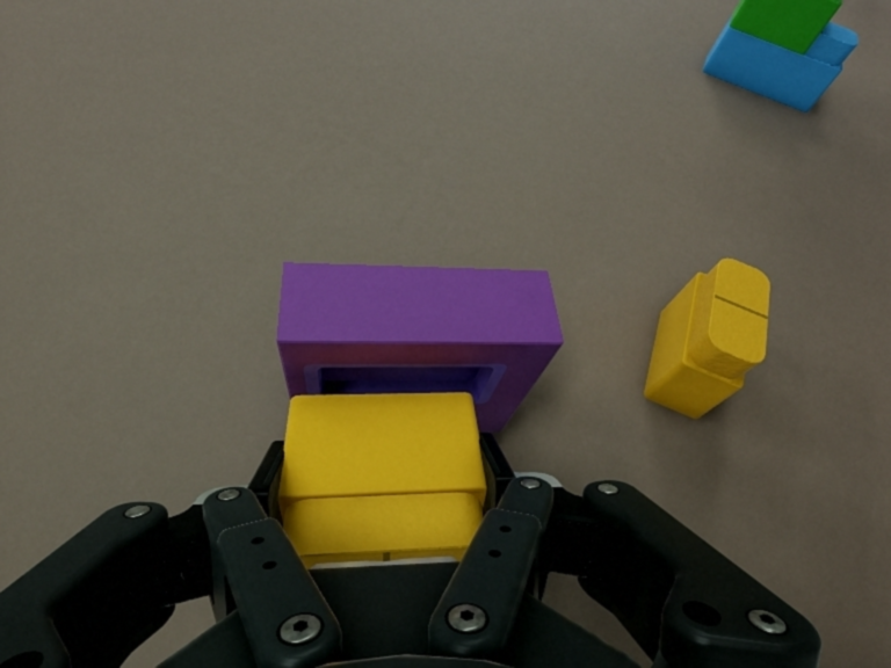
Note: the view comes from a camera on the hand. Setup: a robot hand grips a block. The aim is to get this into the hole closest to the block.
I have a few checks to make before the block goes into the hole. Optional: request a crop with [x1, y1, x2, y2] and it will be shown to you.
[170, 268, 570, 668]
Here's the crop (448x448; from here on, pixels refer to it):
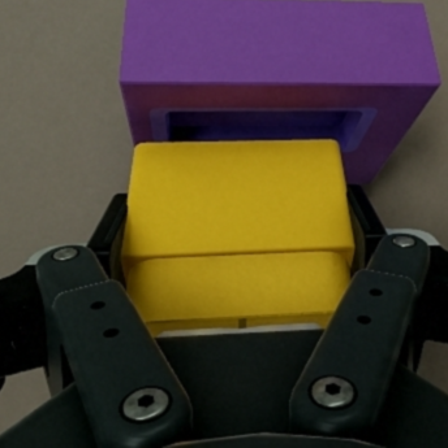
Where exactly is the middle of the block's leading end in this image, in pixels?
(238,173)
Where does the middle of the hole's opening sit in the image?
(262,132)
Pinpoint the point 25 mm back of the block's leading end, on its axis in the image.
(239,239)
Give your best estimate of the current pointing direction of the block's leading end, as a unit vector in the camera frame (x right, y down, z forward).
[-0.10, -0.65, 0.76]
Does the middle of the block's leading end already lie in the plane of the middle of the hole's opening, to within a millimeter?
No
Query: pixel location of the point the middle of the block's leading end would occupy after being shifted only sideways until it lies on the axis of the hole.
(264,173)
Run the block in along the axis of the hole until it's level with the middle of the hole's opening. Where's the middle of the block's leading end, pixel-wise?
(237,131)
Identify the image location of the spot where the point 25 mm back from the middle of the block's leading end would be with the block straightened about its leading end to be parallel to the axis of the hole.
(240,251)
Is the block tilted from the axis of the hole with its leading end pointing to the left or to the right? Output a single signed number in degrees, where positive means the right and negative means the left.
0
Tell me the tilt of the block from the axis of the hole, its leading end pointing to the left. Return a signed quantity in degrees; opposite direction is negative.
0
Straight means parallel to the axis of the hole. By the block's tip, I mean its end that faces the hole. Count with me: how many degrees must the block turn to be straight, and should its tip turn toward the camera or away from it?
19 degrees, toward the camera.
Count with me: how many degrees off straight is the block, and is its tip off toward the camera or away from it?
19 degrees, away from the camera.
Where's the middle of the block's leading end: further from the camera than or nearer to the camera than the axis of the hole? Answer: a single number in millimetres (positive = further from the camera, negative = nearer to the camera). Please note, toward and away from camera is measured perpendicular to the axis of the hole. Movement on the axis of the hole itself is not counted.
-1.9
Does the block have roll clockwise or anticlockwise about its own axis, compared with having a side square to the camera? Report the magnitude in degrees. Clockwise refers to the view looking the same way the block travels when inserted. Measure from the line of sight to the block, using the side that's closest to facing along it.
Clockwise, 1°
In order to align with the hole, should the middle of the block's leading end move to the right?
Yes
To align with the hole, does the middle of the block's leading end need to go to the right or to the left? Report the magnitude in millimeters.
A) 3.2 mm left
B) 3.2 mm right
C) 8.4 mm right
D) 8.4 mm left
C
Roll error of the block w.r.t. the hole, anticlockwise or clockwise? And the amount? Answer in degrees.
Anticlockwise, 2°
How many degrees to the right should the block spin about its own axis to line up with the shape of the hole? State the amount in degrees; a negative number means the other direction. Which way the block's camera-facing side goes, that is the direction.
2
